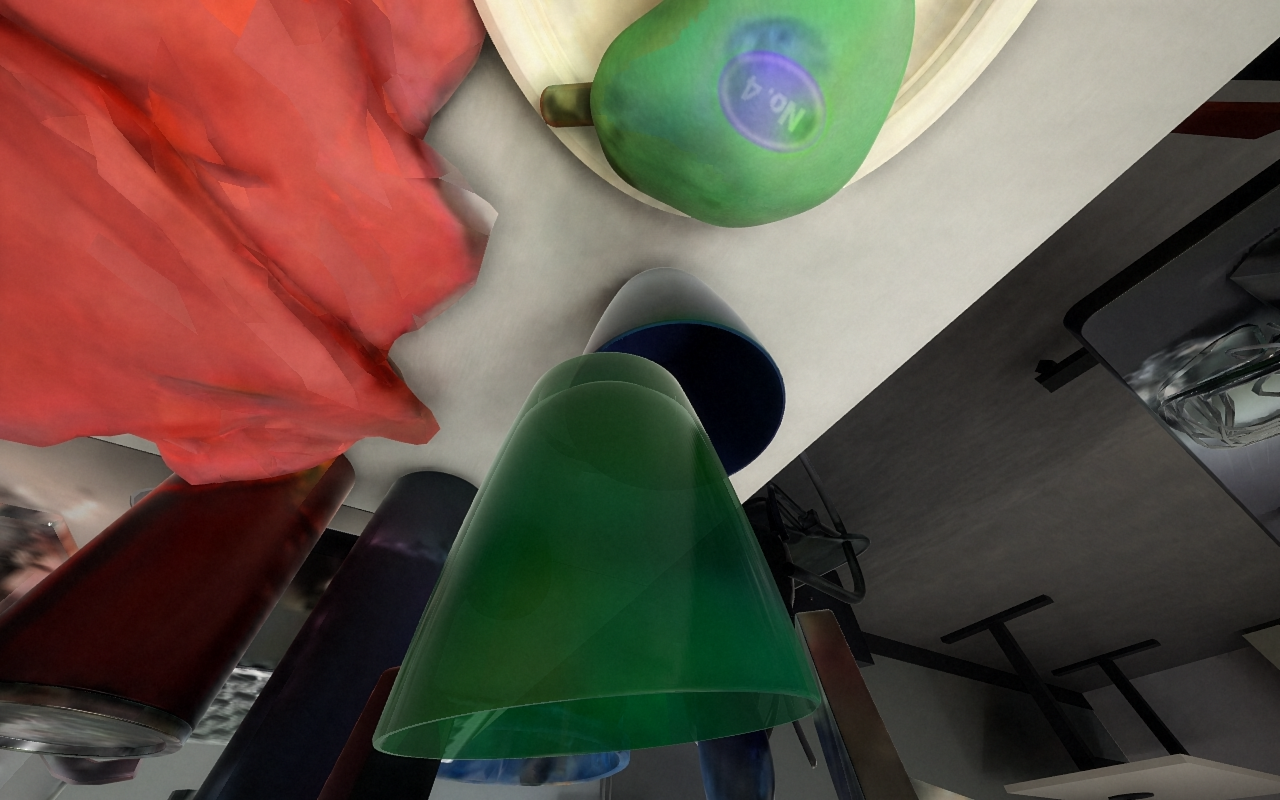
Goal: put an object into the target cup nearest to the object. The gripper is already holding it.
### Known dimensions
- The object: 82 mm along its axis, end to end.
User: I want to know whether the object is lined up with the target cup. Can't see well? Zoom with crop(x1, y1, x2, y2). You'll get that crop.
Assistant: crop(260, 120, 940, 800)
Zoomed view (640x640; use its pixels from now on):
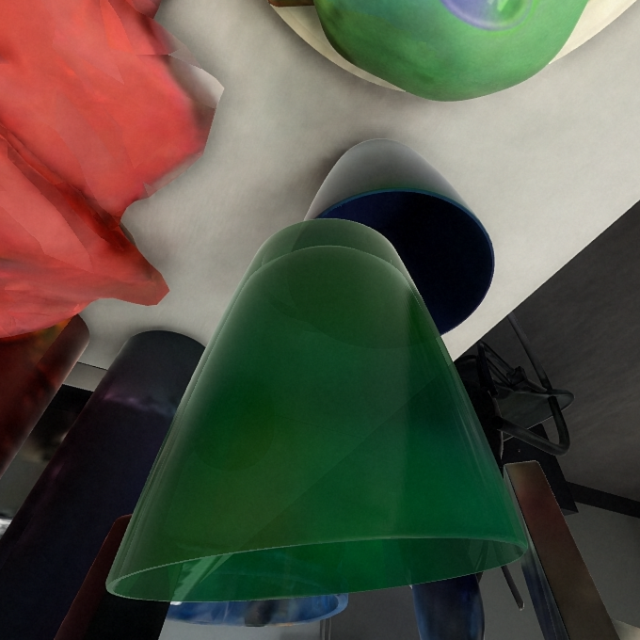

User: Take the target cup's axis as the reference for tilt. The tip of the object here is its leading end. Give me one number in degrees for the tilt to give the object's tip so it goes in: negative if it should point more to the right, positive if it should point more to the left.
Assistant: -3.3°

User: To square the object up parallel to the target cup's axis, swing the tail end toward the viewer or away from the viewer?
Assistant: toward

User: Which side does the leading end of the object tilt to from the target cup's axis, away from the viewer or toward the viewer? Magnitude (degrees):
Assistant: toward, 7.1°

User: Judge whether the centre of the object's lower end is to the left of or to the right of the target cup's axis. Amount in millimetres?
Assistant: left, 22.9 mm

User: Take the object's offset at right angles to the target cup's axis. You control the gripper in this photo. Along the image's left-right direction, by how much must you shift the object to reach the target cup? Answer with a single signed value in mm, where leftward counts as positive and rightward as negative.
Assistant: -22.9 mm

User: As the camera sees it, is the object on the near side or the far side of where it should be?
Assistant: the near side

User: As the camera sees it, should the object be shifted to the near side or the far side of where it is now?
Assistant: the far side
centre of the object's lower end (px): (327, 273)
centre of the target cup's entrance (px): (390, 280)
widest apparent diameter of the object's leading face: 148 px
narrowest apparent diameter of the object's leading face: 102 px
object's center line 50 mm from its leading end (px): (331, 416)
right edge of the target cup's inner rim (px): (490, 277)
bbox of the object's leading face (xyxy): [252, 216, 400, 318]
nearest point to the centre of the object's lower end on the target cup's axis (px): (392, 295)
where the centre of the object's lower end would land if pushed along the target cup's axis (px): (328, 259)
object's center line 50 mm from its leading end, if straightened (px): (318, 405)
